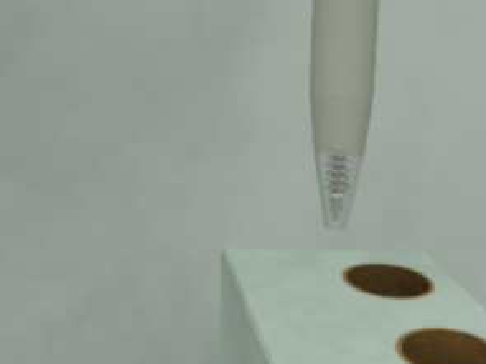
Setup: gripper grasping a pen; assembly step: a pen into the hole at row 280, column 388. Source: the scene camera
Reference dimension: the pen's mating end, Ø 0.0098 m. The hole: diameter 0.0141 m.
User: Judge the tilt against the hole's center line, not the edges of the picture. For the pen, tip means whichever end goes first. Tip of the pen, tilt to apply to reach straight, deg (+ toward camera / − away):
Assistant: -9°
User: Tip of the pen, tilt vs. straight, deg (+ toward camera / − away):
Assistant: 9°
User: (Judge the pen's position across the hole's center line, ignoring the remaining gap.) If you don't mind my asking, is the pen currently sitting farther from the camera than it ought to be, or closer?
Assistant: farther
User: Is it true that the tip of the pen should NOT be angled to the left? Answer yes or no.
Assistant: no
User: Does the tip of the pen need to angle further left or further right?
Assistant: Further left
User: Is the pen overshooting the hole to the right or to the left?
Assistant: left
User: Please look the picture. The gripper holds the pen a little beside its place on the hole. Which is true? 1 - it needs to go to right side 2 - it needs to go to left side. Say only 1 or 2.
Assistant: 1
